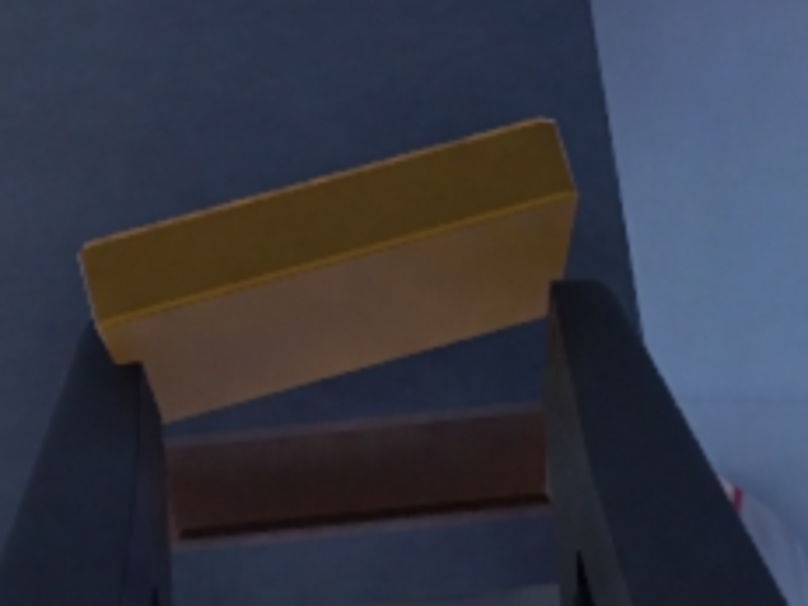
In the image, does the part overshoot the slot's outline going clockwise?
No.

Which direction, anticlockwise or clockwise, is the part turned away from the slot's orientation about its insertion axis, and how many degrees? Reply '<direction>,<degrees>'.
anticlockwise,10

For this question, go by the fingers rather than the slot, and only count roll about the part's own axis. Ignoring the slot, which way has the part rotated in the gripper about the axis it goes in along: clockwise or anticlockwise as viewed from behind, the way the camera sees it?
anticlockwise

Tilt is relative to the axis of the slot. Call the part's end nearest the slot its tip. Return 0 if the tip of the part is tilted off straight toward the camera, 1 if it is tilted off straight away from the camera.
1

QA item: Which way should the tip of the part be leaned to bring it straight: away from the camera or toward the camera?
The tip should be leaned 12° toward the camera.

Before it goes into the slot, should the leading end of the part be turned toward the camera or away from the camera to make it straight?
toward
